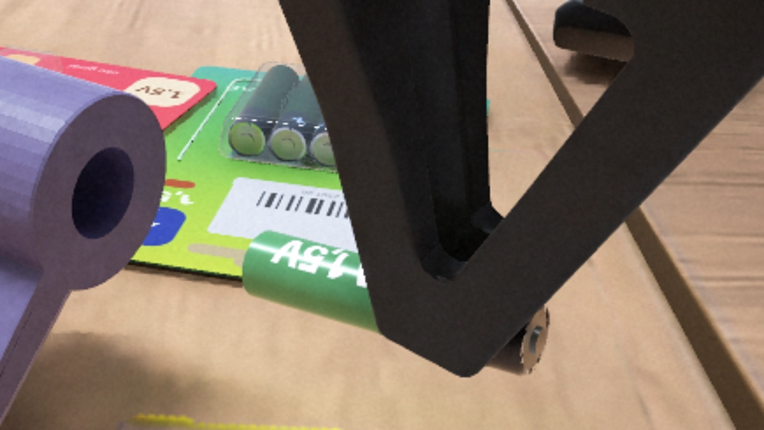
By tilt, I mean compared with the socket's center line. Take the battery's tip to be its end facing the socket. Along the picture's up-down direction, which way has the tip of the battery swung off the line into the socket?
Downward

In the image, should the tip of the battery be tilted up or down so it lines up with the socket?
up

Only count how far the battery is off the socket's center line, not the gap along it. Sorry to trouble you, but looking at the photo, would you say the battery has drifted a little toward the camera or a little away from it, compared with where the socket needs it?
toward

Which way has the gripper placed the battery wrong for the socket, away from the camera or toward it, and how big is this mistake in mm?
Toward the camera, 4.1 mm.

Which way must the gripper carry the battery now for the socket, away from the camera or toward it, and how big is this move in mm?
Away from the camera, 4.1 mm.

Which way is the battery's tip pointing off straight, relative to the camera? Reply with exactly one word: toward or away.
away

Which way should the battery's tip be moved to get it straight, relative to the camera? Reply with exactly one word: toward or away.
toward

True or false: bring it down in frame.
False

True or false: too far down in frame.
True

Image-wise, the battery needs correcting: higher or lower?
Higher
